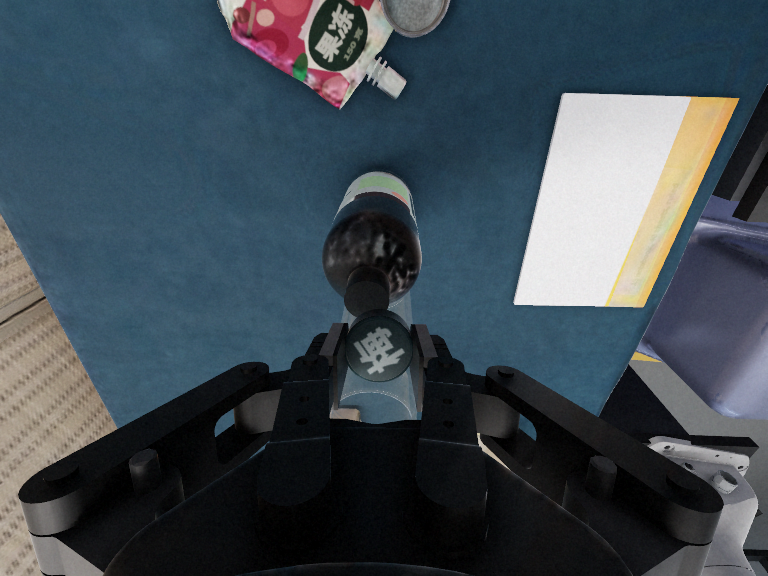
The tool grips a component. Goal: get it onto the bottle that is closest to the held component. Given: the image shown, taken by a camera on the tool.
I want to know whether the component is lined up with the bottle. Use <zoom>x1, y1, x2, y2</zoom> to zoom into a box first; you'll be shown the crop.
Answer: <zoom>300, 270, 450, 420</zoom>
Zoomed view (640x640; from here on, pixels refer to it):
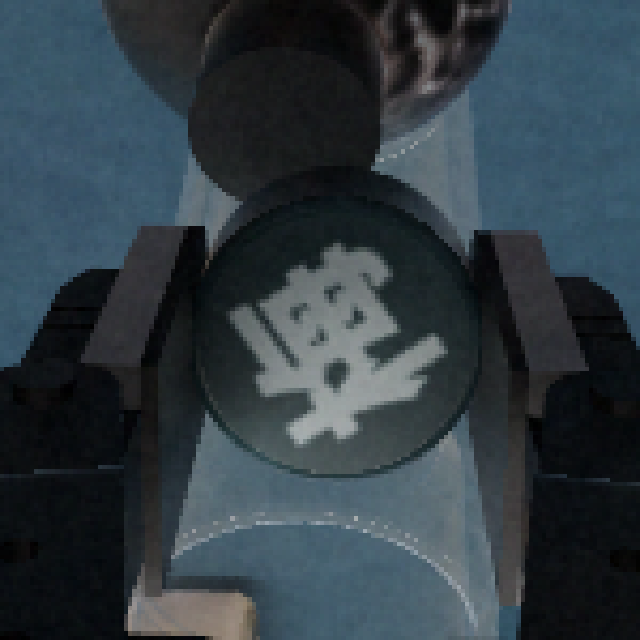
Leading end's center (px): [338, 298]
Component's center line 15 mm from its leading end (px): [336, 346]
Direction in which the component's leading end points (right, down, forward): [0.00, -0.16, 0.99]
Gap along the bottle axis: 27.5 mm
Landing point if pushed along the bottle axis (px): [345, 159]
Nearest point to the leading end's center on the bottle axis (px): [268, 269]
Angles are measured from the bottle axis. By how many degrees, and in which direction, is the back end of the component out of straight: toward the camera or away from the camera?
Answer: 21°, toward the camera
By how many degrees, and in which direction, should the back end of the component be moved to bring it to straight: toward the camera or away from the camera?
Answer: 21°, away from the camera
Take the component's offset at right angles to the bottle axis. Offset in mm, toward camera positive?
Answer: -3.3 mm
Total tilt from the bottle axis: 21°
